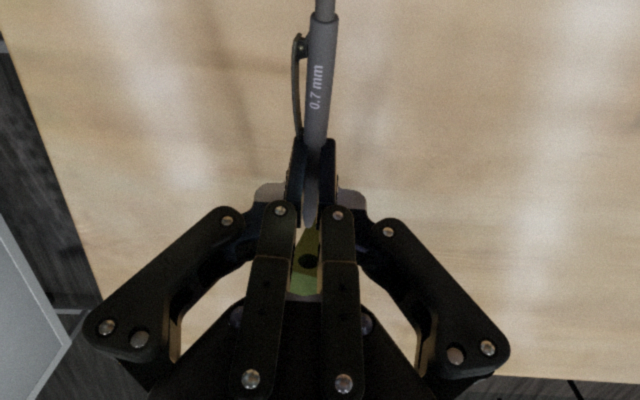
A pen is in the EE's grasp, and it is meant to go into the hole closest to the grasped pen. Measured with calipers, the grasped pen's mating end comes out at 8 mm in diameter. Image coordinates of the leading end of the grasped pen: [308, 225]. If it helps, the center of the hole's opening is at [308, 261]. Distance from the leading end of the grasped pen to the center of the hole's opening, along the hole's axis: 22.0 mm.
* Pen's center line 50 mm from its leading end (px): [311, 173]
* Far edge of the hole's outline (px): [309, 253]
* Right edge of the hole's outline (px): [319, 261]
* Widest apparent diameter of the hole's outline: 21 px
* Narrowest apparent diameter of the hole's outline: 15 px
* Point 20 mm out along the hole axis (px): [310, 236]
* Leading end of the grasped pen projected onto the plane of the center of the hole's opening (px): [306, 252]

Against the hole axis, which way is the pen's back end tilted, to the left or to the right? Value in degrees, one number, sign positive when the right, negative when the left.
-0.5

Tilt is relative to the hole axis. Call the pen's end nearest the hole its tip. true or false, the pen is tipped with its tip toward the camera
false

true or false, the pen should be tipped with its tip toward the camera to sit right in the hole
true

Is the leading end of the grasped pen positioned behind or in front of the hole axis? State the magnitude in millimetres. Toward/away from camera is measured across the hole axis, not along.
Behind, 7.5 mm

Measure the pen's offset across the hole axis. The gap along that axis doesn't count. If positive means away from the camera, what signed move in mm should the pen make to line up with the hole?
-7.5 mm
